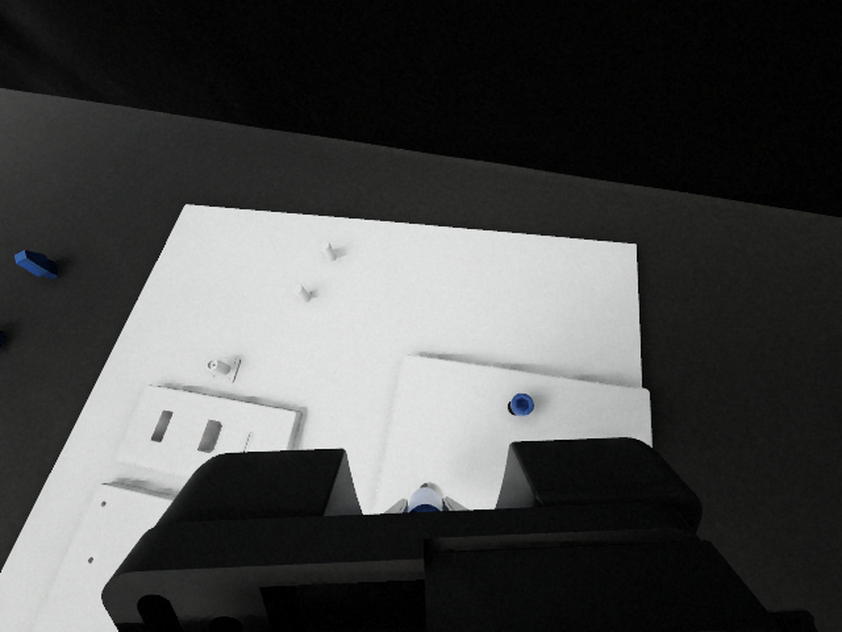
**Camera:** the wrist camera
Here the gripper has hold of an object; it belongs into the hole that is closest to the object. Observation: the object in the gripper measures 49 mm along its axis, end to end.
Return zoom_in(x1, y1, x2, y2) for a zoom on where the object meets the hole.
zoom_in(370, 440, 510, 580)
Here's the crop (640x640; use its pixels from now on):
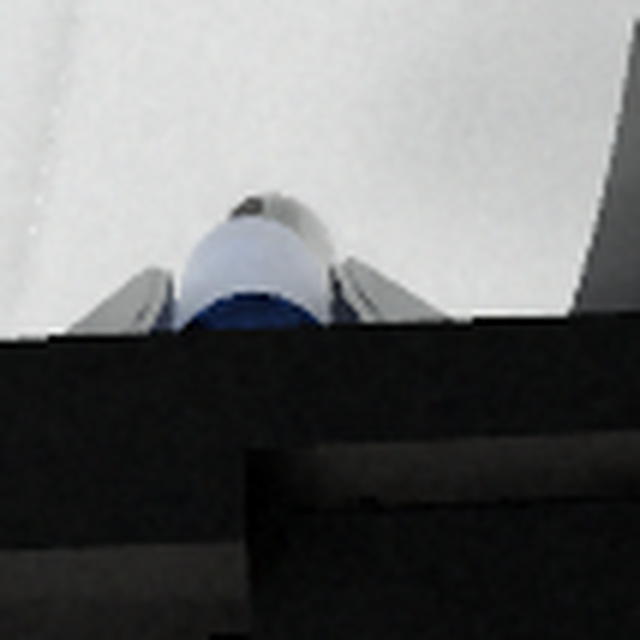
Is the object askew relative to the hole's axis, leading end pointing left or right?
Left
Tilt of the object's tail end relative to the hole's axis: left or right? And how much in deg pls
6° right
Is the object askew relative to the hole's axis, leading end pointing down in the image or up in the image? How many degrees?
2° up
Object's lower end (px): (253, 296)
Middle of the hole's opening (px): (272, 267)
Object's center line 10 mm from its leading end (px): (254, 313)
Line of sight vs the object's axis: 9°
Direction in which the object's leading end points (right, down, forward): [0.01, 0.33, 0.94]
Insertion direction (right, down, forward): [0.10, 0.37, 0.92]
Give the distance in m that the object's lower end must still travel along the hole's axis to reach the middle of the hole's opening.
Can't tell exactly from nearly end-on: roughly 0.0260 to 0.0490 m. A look from the side would settle it.
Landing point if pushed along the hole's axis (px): (275, 266)
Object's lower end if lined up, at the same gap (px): (249, 297)
